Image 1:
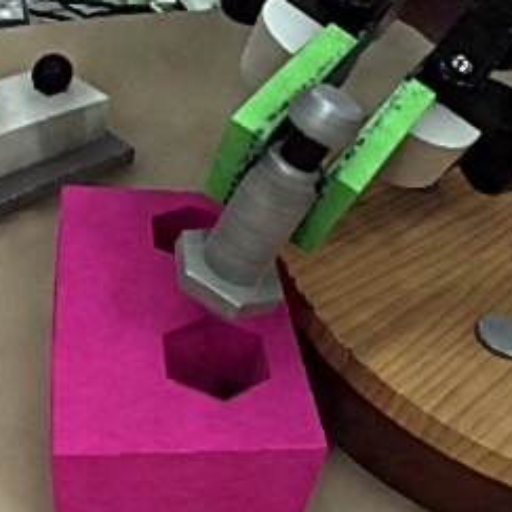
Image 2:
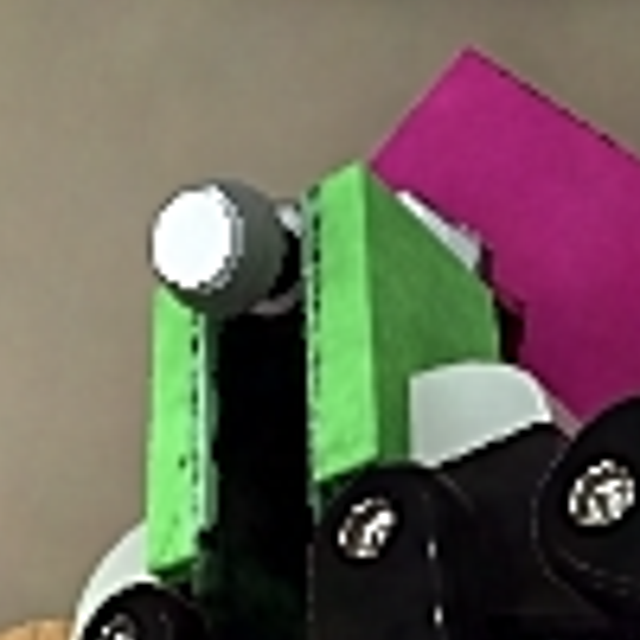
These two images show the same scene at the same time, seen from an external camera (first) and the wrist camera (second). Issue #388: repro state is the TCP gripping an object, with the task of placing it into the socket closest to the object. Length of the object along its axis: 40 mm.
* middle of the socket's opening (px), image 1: (215, 356)
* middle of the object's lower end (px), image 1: (221, 282)
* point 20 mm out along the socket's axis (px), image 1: (233, 274)
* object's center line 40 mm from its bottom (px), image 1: (337, 100)
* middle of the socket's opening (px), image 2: (435, 345)
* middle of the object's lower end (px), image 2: (414, 299)
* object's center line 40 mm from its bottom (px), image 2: (193, 240)
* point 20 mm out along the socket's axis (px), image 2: (383, 287)
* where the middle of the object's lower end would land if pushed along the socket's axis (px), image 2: (454, 345)
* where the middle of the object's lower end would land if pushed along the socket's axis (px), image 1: (208, 348)
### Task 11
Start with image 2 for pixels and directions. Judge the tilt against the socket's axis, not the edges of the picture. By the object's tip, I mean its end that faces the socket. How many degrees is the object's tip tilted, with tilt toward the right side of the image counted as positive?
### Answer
12°
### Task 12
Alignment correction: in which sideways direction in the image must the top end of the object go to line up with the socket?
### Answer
Right
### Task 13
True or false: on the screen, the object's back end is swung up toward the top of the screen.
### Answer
False
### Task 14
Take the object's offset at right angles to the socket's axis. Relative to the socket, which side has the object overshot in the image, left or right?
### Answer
Right
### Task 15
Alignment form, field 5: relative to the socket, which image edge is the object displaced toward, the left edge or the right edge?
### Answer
Right edge
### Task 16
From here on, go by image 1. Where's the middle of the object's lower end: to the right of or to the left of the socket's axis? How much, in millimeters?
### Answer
left, 1.7 mm
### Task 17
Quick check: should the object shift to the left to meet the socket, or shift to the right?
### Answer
It should shift to the right.
